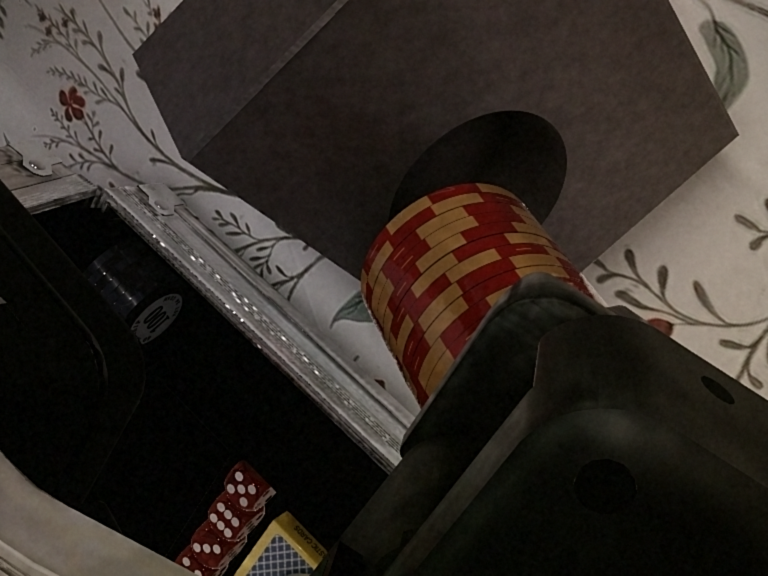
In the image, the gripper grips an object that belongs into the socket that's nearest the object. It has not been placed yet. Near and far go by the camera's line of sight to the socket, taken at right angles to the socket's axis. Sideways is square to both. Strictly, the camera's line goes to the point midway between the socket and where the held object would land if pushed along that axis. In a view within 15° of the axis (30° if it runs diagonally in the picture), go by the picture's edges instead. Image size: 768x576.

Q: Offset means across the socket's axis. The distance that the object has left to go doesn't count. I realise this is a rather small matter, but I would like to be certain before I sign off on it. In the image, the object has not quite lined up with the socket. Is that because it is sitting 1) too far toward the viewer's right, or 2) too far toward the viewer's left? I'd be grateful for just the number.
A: 2

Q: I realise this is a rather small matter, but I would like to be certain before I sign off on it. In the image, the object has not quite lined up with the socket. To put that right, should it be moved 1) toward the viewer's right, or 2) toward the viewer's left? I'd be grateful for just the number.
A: 1

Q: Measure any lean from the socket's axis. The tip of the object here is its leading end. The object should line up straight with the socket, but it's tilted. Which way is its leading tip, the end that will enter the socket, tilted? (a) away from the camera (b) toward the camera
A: a
